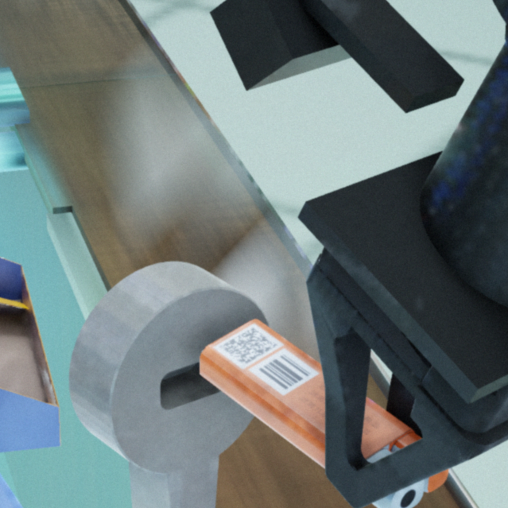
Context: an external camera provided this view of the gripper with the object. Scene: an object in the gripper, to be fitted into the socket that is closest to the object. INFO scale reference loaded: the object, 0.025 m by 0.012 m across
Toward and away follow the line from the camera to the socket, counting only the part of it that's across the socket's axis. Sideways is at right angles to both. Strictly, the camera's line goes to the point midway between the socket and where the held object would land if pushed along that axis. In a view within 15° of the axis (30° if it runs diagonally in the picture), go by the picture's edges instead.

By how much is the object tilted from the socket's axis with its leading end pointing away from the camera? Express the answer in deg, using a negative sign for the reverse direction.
-11
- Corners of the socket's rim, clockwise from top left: [160, 375], [228, 352], [228, 389], [160, 412]
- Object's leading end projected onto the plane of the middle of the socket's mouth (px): [202, 330]
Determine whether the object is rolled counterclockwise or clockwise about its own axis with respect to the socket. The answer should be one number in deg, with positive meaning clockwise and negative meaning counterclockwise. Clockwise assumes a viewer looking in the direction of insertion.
-8
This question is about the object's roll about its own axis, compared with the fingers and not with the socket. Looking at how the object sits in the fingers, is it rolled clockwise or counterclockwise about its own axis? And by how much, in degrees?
10° counterclockwise
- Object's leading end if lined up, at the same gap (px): [220, 399]
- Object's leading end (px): [228, 346]
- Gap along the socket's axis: 13.7 mm
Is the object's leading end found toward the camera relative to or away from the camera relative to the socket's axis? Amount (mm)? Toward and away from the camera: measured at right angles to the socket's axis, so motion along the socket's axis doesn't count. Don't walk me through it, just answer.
9.6 mm toward
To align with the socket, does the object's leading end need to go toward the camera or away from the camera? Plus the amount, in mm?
9.6 mm away
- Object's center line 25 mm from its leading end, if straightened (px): [278, 378]
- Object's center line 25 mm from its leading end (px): [284, 387]
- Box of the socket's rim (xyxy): [160, 352, 228, 412]
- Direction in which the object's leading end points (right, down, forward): [-0.68, -0.46, 0.58]
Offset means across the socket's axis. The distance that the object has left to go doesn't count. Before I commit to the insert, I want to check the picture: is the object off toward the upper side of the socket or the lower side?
It's off toward the upper side in the picture.
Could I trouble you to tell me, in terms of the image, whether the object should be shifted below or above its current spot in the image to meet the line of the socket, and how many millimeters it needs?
Below, 15.0 mm
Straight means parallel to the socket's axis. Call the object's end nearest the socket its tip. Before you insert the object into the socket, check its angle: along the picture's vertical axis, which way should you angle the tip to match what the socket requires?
Down
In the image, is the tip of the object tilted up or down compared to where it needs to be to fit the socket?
up
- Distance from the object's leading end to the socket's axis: 17.8 mm
